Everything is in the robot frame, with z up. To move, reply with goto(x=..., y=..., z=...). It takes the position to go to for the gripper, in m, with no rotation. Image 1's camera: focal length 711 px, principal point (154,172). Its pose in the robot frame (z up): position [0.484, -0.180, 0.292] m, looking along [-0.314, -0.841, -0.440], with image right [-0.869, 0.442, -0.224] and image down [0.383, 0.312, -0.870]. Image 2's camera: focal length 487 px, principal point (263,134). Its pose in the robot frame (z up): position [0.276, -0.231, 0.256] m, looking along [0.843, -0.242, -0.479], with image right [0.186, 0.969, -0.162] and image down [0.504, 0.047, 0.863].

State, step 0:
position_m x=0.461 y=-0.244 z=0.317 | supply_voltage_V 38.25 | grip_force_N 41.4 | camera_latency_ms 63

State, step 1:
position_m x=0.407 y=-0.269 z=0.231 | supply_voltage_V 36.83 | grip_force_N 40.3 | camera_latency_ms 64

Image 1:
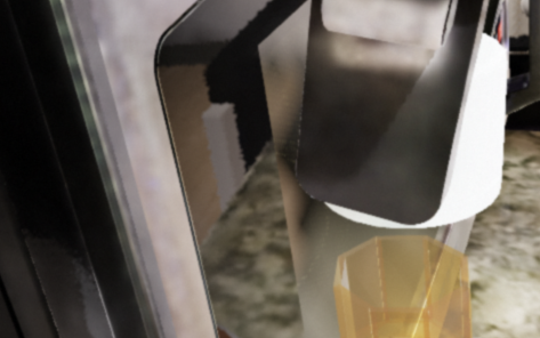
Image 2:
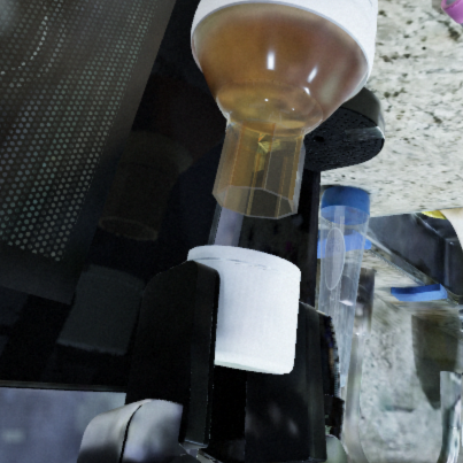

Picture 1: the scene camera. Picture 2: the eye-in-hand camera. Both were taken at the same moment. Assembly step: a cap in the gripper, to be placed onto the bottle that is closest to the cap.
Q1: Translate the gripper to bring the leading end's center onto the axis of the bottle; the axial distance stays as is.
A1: goto(x=0.410, y=-0.270, z=0.231)
